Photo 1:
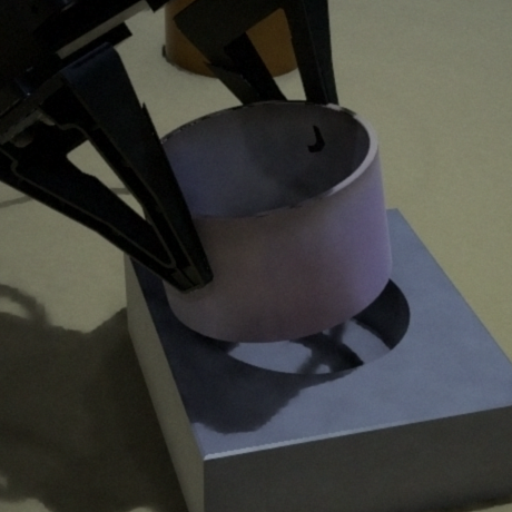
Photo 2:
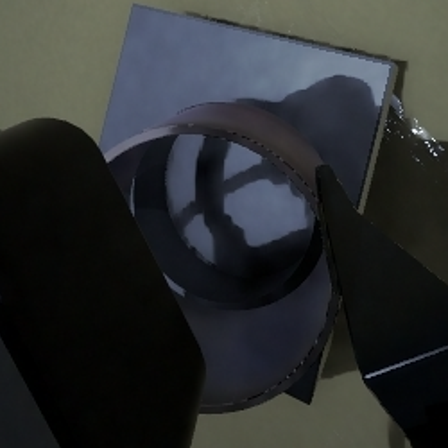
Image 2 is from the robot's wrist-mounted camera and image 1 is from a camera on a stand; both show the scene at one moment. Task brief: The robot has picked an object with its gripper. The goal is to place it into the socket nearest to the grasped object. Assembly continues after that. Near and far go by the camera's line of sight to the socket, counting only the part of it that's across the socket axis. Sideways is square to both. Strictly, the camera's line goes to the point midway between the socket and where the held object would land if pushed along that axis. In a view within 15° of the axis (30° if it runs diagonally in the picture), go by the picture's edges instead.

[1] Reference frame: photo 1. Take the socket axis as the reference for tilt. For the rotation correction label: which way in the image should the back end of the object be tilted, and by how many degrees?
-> Right, 12°

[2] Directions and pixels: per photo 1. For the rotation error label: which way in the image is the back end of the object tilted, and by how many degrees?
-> Left, 12°

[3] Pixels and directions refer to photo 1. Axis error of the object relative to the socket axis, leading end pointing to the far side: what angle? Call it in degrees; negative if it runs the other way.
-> 0

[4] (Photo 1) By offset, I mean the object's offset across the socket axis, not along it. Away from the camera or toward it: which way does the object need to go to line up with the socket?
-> away

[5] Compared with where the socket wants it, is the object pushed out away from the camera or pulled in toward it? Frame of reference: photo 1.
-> Pulled in

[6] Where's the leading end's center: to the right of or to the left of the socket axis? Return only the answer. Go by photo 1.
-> left

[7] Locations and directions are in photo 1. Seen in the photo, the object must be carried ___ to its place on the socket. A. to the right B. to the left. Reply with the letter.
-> A
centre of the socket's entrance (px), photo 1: [301, 306]
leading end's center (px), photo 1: [279, 274]
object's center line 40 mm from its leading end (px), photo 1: [260, 175]
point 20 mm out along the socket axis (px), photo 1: [304, 261]
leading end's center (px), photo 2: [226, 210]
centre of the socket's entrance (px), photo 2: [218, 200]
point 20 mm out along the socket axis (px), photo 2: [197, 211]
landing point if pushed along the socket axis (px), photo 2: [243, 200]
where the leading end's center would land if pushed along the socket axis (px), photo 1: [277, 315]
